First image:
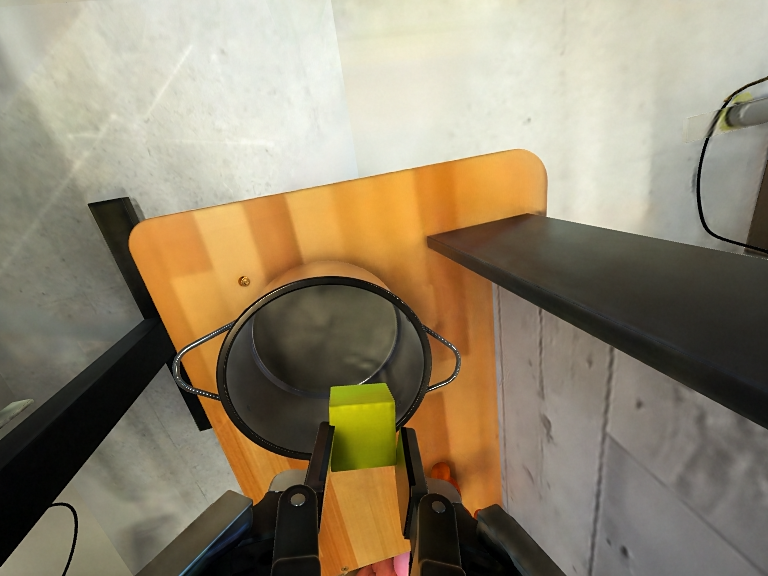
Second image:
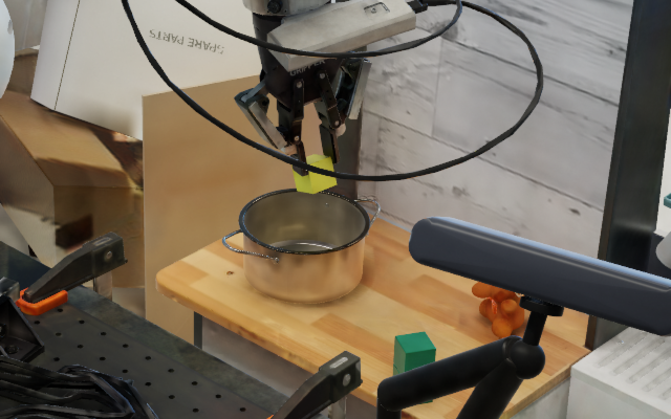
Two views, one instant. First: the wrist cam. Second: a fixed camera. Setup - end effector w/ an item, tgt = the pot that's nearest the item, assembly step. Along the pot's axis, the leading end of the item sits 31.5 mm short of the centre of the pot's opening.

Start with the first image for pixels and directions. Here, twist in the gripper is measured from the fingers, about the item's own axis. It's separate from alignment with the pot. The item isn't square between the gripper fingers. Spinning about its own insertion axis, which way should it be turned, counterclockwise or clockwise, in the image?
clockwise
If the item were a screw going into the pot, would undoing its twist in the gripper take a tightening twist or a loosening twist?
It would take a tightening twist of 8 degrees.
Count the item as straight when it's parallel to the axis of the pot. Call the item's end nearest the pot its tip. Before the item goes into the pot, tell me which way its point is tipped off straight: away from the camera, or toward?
Away
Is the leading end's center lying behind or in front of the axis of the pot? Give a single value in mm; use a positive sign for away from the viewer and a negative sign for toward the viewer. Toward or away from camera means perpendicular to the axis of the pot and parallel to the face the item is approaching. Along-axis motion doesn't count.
1.8
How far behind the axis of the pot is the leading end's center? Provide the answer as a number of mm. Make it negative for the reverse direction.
1.8
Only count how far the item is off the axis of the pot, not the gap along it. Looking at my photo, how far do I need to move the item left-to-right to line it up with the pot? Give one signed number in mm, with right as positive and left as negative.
-13.6 mm
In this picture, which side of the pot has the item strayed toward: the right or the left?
It has strayed toward the right.
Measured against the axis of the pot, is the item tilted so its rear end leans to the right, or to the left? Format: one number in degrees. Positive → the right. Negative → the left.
-1
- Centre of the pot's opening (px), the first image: (330, 378)
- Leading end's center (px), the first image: (359, 411)
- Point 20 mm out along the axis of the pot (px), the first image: (332, 399)
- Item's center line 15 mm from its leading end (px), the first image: (361, 423)
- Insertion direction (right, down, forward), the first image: [-0.19, -0.32, 0.93]
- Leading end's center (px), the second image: (317, 188)
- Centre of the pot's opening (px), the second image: (304, 219)
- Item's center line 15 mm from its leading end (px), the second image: (313, 173)
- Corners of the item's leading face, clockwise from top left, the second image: (296, 191), (320, 181), (337, 184), (313, 194)
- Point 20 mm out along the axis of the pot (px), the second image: (305, 201)
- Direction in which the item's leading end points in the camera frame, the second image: [0.20, 0.94, 0.27]
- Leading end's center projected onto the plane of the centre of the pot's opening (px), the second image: (316, 215)
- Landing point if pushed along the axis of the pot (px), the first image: (353, 377)
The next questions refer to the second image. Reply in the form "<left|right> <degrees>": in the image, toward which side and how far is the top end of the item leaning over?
left 14
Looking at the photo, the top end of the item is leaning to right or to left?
left
